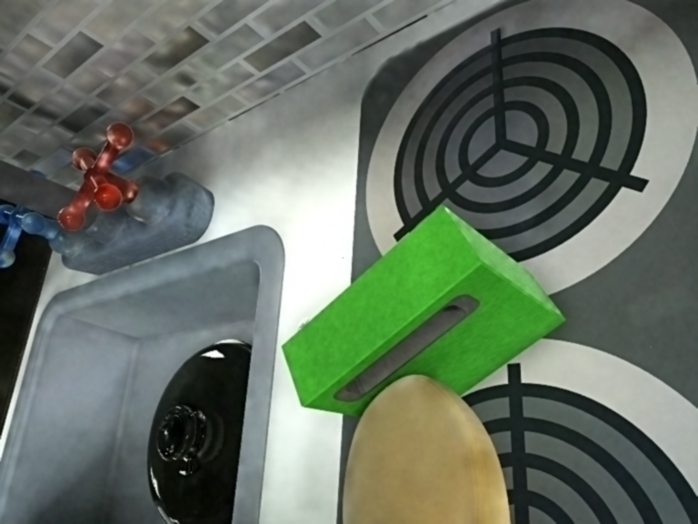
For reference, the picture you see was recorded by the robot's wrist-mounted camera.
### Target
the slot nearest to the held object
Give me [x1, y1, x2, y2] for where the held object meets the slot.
[250, 234, 540, 524]
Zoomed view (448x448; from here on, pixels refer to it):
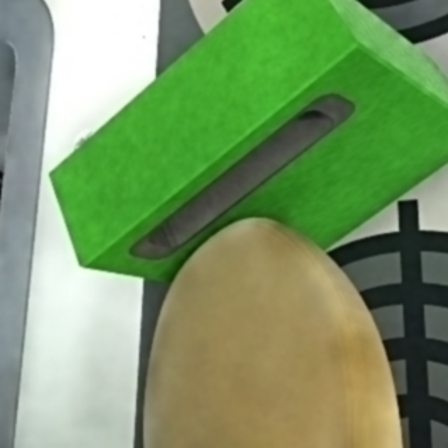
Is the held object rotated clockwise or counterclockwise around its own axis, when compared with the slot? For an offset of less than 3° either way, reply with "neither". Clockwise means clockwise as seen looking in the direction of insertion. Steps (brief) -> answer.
Across its leading end, its midline runs from (187, 264) to (249, 213)
Matched to the slot, that would run from (183, 262) to (253, 215)
So it's rolled about 7° counterclockwise
=> counterclockwise
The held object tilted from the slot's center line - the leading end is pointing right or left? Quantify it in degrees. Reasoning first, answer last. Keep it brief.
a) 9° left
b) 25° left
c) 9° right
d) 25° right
Leading end at (217, 239)
30 mm back along its center line: (261, 412)
If it were straight, that would be at (297, 412)
The difference has a component of 31.8 px left
At about 6.84 px/mm, that's 31.8 / 6.84 = 4.6 mm
Its back end leans asin(4.6 / 30) = 9° that way, so its leading end points right
=> c
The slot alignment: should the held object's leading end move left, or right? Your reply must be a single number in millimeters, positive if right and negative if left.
7.1
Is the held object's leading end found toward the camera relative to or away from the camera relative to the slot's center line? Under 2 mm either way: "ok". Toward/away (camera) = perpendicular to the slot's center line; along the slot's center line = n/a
away
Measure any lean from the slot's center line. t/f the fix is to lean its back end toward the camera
false
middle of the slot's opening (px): (238, 182)
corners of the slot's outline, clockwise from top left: (141, 241), (311, 106), (339, 121), (175, 249)
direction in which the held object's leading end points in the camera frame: [-0.15, -0.66, 0.74]
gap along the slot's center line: 1.4 mm
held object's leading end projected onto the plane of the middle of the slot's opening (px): (214, 232)
